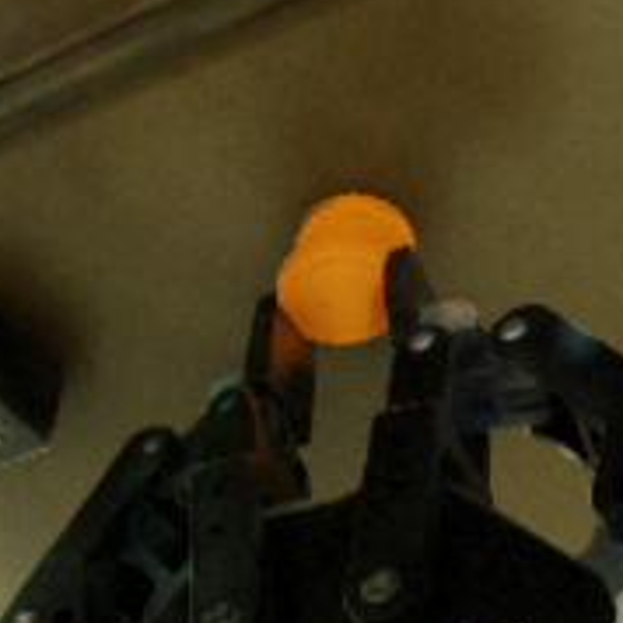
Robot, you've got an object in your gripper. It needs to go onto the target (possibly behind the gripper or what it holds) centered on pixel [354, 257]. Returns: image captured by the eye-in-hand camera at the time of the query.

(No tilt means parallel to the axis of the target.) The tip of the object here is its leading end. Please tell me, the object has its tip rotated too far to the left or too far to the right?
Too far to the left.

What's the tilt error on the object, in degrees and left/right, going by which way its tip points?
8.1° left

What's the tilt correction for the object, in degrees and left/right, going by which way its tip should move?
8.1° right

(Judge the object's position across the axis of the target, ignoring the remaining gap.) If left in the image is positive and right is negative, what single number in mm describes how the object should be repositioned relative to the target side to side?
-2.5 mm
